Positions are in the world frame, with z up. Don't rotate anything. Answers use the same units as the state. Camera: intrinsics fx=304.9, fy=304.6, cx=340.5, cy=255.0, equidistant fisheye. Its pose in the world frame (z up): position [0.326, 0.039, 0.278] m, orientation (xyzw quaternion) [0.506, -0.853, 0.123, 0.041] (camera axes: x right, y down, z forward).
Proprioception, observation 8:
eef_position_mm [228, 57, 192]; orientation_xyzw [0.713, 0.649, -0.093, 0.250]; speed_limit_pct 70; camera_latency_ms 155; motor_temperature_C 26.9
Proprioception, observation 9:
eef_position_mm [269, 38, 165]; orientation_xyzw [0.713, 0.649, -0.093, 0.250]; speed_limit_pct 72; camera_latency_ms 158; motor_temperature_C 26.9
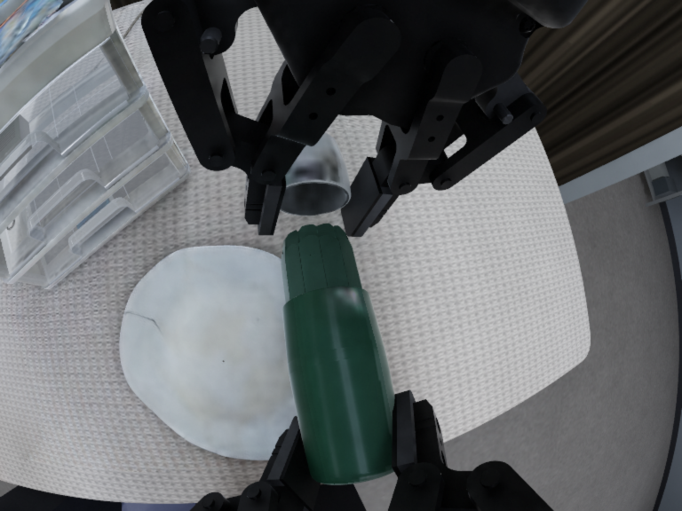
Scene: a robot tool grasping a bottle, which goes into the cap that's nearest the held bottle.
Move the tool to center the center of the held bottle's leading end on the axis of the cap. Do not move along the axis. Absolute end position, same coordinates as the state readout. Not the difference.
[269, 38, 165]
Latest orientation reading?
[0.713, 0.649, -0.093, 0.250]
